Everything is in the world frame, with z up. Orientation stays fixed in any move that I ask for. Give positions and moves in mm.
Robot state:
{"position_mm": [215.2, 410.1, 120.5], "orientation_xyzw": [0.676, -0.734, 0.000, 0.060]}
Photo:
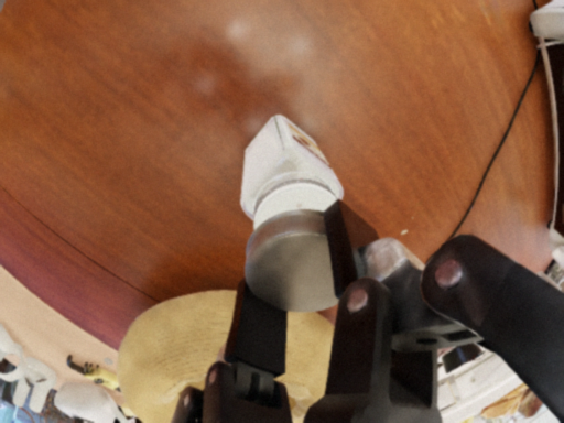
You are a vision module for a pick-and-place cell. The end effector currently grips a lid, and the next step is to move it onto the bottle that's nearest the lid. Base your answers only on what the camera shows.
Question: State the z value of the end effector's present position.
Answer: 120.5 mm
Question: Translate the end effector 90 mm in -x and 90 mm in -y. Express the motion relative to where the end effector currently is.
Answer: [-90.0, -90.0, 0.0]
